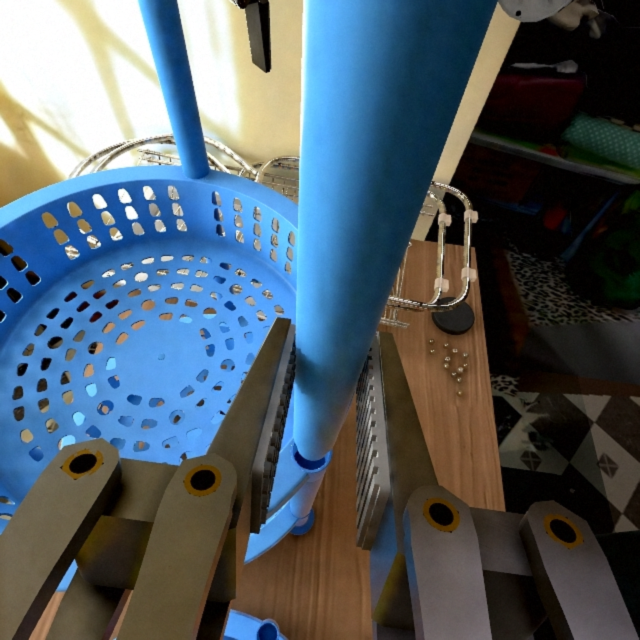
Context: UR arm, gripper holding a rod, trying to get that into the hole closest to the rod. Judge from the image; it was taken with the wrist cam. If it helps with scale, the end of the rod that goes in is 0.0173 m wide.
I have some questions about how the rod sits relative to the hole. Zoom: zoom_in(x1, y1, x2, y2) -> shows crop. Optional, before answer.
zoom_in(250, 400, 350, 500)
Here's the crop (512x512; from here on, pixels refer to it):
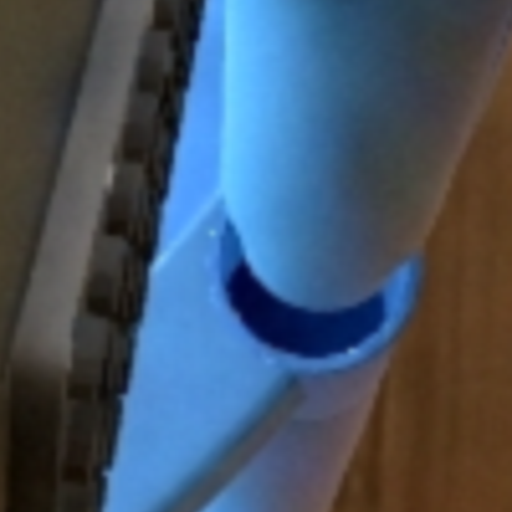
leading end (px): (323, 226)
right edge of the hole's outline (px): (406, 262)
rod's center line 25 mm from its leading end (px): (337, 155)
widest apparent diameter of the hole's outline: 189 px
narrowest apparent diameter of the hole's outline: 184 px
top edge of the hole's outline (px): (315, 168)
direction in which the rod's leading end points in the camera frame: [-0.06, 0.53, 0.85]

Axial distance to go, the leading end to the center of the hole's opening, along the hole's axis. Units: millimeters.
Unclear from nearly end-on: about 0 to 10 mm. A look from the side would help.
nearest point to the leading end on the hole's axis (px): (317, 245)
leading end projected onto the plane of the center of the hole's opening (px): (320, 242)

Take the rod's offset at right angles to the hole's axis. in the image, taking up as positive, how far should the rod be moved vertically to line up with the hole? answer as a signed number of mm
-1.9 mm

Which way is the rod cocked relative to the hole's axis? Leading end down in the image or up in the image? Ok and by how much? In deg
0°

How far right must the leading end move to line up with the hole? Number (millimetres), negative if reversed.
-0.6
